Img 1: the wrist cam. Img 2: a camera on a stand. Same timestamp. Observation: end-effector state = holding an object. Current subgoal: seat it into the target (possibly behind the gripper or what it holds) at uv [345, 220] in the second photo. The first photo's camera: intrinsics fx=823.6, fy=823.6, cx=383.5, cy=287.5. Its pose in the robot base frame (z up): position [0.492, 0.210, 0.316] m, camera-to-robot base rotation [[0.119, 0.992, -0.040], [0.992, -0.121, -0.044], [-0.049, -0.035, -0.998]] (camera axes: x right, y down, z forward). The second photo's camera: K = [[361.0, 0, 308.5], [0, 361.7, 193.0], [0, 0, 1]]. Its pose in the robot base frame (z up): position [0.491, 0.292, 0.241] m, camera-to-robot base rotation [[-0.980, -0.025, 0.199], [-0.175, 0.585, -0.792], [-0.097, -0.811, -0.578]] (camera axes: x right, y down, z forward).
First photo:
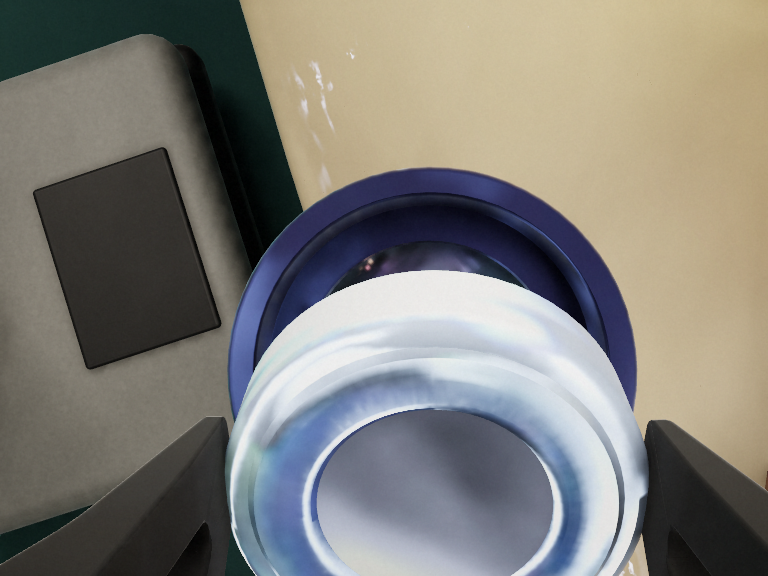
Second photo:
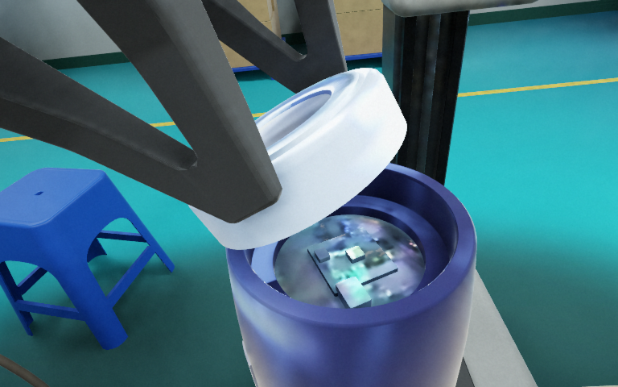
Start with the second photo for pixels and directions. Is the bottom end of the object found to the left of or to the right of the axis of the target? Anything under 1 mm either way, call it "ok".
Left

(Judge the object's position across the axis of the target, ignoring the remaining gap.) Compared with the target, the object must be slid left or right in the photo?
Right

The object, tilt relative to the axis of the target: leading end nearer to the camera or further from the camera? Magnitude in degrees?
9 degrees nearer

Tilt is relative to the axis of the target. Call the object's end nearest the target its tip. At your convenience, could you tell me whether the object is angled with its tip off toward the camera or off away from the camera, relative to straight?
Toward

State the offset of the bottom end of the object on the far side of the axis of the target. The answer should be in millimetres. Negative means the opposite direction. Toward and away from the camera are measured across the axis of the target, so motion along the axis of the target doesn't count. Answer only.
+3.0

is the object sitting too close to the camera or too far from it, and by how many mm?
too far from the camera, 3.0 mm

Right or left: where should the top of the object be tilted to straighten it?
right

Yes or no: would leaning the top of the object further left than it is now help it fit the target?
no
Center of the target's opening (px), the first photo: (430, 370)
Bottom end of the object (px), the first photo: (432, 447)
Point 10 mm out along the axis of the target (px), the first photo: (430, 374)
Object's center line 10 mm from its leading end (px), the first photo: (433, 488)
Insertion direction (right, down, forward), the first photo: [0.05, 0.03, 1.00]
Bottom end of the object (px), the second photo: (305, 171)
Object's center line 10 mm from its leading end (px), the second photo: (285, 142)
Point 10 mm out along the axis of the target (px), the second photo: (344, 192)
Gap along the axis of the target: 16.1 mm
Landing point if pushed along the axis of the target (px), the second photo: (310, 216)
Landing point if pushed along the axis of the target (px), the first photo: (431, 432)

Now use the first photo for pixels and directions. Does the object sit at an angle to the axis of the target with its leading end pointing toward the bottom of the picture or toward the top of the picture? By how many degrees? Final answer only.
27 degrees up

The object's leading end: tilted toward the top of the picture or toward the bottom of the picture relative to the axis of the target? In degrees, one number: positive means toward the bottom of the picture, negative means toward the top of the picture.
-27
